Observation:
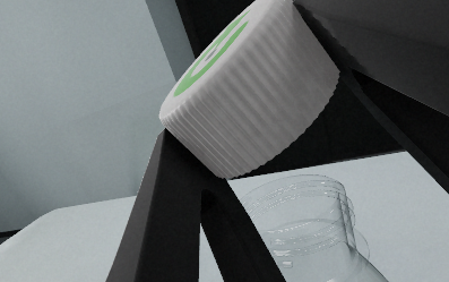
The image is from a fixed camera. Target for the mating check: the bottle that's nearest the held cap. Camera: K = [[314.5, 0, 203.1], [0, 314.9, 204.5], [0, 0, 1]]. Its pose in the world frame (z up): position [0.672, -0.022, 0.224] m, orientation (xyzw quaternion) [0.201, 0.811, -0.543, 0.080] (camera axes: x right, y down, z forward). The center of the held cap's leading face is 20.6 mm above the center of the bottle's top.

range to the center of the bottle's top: 7.9 cm
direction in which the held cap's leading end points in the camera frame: [0.70, 0.59, 0.40]
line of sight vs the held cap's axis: 69°

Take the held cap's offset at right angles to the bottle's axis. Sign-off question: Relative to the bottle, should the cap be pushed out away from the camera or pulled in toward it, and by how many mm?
Out away from the camera, 2.8 mm

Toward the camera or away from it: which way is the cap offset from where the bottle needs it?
Toward
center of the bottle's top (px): (284, 200)

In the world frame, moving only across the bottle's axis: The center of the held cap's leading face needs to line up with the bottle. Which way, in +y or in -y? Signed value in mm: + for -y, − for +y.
3.0
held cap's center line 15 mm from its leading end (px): (218, 63)

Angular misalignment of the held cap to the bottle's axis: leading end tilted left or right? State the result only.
right

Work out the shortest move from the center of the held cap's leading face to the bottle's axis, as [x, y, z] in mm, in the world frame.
[0.2, -3.0, 0.0]

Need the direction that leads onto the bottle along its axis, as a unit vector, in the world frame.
[0.00, 0.00, -1.00]

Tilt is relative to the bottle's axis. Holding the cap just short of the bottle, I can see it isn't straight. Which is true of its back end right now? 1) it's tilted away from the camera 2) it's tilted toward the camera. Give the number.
2

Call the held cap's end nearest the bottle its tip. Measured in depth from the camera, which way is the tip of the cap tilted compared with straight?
Away from the camera
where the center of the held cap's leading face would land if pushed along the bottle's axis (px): (291, 203)

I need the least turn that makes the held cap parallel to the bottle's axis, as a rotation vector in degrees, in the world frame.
[0, -25, 0]
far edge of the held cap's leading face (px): (256, 98)
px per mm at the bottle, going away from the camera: 1.9
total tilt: 25°
